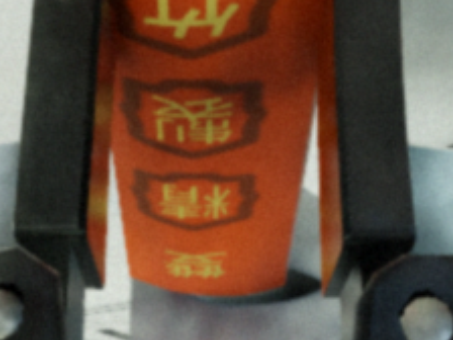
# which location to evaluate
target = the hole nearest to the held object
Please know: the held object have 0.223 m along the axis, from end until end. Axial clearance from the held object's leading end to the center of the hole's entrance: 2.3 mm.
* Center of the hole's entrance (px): (246, 282)
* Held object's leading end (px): (207, 282)
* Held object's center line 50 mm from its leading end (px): (209, 162)
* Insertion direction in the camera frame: [0.04, 0.36, 0.93]
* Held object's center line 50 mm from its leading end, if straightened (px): (207, 198)
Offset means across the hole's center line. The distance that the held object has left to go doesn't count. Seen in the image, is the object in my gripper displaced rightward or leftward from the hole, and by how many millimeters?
Leftward, 7 mm
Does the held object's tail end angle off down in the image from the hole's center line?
No
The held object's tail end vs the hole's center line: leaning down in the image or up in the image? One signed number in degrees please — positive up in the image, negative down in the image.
6
